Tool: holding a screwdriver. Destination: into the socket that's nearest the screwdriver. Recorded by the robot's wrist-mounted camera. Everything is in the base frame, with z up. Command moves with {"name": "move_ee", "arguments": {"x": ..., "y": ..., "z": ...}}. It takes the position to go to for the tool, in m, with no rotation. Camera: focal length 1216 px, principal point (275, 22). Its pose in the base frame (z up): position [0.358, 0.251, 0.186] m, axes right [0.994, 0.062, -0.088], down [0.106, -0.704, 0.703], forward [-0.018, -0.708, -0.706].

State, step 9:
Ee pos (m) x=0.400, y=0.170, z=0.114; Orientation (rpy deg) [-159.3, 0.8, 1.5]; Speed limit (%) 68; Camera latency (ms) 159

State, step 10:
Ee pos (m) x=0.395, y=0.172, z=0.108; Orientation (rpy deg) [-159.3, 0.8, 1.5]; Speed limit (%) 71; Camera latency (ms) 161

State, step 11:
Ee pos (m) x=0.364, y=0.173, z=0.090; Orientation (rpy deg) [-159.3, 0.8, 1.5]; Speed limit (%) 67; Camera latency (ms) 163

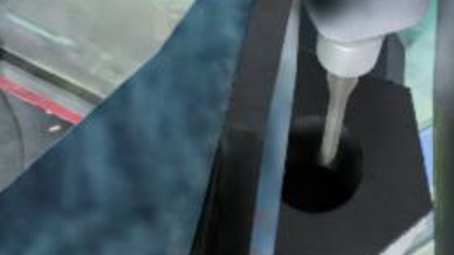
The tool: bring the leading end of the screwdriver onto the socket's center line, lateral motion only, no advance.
{"name": "move_ee", "arguments": {"x": 0.362, "y": 0.173, "z": 0.089}}
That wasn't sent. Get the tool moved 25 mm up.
{"name": "move_ee", "arguments": {"x": 0.364, "y": 0.173, "z": 0.115}}
